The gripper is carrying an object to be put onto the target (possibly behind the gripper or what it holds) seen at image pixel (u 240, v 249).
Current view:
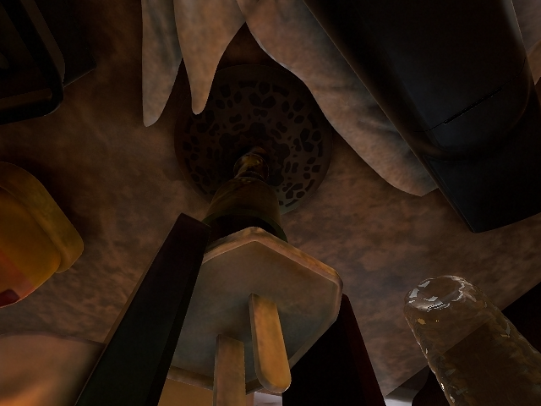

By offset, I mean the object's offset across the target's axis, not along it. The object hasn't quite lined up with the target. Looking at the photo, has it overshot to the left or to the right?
It has overshot to the right.
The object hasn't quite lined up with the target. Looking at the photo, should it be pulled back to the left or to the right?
It should be pulled back to the left.
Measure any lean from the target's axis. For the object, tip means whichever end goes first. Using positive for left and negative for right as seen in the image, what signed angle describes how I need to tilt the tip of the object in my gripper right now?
-6.3°
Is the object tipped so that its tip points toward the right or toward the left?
Its tip points toward the left.
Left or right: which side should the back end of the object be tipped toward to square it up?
Left
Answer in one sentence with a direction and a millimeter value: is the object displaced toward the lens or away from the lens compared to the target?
It is displaced 2.1 mm toward the lens.
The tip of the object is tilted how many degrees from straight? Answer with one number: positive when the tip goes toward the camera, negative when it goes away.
-9.7°
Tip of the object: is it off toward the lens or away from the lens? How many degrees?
Away from the lens, 9.7°
